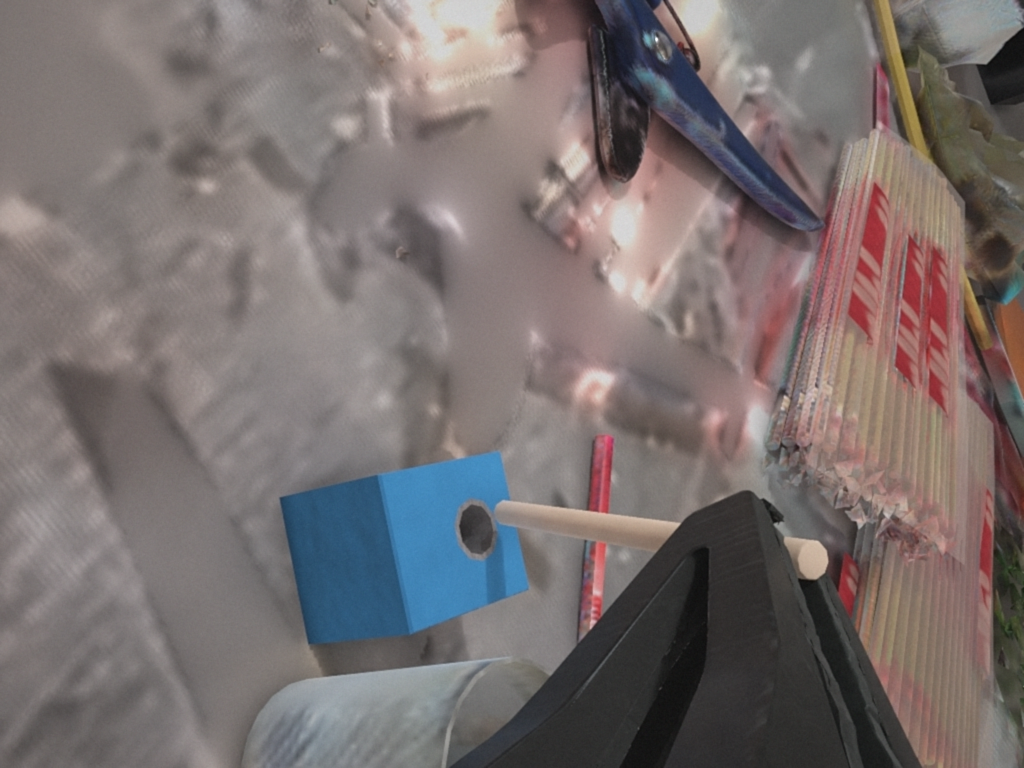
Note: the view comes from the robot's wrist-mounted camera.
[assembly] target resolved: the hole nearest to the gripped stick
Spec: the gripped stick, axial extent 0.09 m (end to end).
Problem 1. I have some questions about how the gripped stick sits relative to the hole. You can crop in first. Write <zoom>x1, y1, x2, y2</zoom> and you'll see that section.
<zoom>420, 380, 640, 600</zoom>
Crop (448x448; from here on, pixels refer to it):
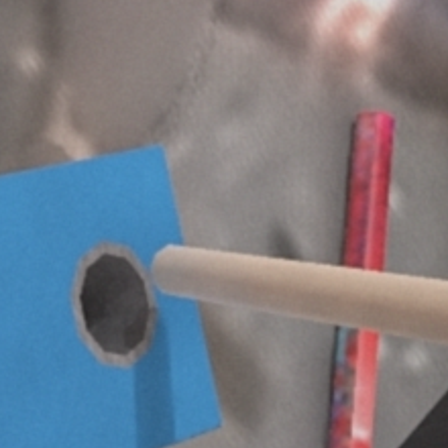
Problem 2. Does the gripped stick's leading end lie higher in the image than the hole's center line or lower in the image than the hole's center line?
Higher
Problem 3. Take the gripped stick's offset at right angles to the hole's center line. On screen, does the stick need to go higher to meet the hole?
No
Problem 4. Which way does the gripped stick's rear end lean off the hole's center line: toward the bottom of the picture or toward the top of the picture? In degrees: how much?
Down, 8°
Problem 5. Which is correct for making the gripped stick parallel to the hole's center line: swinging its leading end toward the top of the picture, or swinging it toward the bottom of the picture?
Down
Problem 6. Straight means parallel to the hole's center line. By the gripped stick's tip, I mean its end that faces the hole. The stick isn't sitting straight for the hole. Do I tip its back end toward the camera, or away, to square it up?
Away
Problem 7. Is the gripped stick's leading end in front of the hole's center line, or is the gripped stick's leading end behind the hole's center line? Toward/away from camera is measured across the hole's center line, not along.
Behind
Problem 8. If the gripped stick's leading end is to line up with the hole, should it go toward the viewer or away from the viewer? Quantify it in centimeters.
Toward, 0.28 cm
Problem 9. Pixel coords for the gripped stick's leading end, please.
[171, 269]
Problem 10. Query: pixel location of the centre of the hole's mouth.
[115, 304]
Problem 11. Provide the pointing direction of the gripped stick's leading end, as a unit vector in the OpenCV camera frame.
[-0.42, 0.05, 0.91]
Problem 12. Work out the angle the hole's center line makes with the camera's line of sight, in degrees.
49°
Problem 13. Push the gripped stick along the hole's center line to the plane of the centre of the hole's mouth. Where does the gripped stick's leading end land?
[129, 277]
